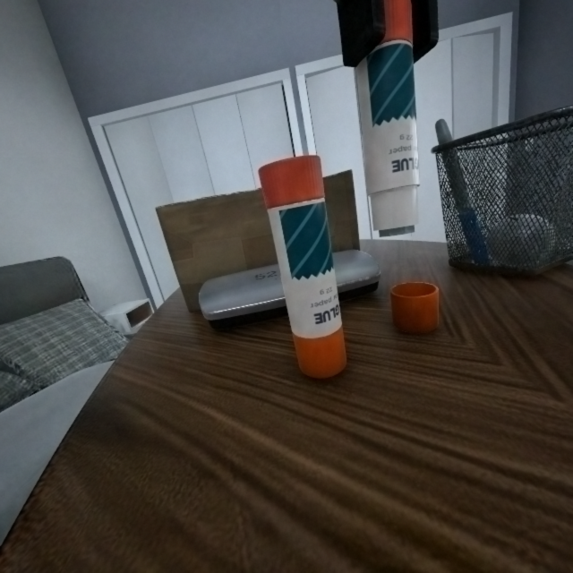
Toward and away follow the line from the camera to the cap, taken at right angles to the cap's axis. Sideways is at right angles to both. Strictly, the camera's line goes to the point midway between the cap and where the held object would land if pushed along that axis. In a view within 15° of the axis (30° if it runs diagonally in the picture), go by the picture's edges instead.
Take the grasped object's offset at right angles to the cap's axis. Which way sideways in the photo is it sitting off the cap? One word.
left
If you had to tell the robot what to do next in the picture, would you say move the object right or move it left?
I'd say move it right.
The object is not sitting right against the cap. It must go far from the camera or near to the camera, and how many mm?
Far from the camera, by 7.3 mm.
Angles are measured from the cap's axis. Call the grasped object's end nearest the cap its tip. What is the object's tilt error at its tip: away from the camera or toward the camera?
The tip is off by 6° toward the camera.
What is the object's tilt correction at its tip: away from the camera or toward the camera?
The tip needs 6° away from the camera.
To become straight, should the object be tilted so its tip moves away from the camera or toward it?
It should be tilted so its tip moves away from the camera.
